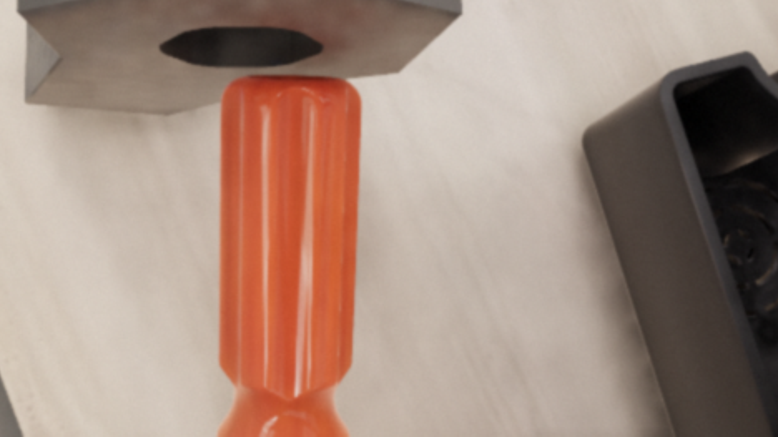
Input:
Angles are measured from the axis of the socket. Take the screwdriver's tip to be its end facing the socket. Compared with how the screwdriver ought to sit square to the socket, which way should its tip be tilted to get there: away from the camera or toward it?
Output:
Away from the camera
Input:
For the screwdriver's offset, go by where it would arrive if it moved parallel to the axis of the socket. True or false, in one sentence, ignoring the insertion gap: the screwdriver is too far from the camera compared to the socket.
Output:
True, it is too far from the camera.
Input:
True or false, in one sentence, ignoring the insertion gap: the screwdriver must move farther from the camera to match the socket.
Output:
False, it must not move farther from the camera.
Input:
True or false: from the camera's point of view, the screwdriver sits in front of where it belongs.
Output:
False
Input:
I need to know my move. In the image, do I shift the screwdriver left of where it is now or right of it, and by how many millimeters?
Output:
Left of it, 10 mm
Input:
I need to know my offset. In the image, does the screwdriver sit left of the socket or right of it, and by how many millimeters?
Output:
Right of it, 10 mm
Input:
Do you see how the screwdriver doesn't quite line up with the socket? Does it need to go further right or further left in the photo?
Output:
It needs to go further left.
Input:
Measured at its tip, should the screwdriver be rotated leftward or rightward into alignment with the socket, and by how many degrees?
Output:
Leftward, 2°
